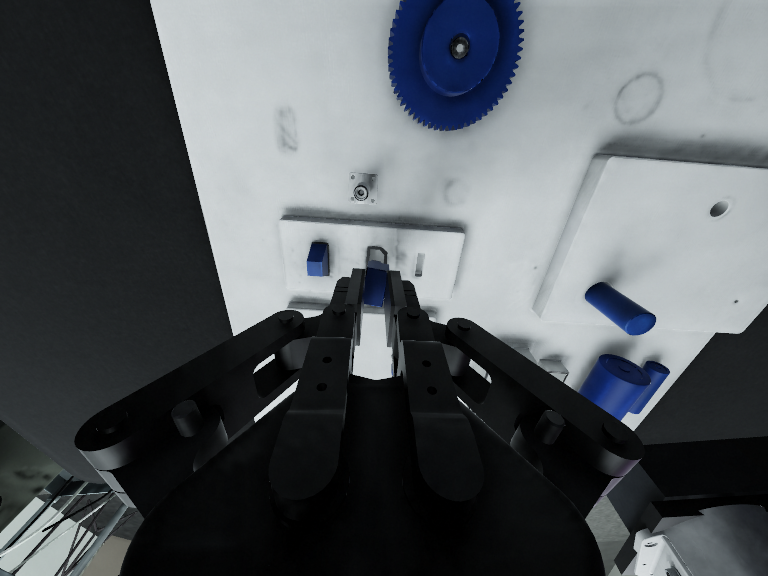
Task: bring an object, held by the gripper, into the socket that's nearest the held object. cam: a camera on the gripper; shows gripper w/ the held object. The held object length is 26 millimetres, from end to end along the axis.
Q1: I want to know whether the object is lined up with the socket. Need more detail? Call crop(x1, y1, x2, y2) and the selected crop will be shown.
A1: crop(340, 240, 440, 340)
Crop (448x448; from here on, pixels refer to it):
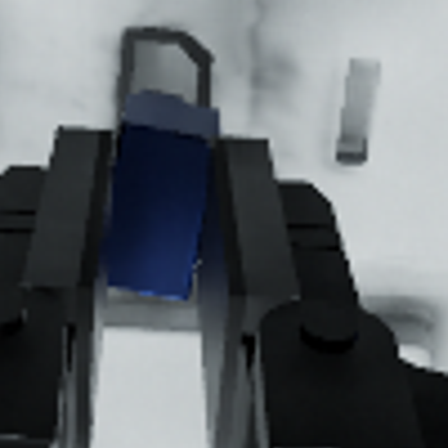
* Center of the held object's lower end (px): (161, 154)
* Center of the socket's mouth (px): (163, 101)
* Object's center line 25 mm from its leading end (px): (155, 213)
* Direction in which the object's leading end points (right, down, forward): [0.00, -0.33, 0.94]
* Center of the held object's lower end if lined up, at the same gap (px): (160, 138)
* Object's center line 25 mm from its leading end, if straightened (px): (153, 243)
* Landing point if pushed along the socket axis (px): (164, 116)
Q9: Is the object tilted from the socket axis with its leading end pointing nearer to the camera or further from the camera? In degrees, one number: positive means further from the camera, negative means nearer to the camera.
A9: 9.2
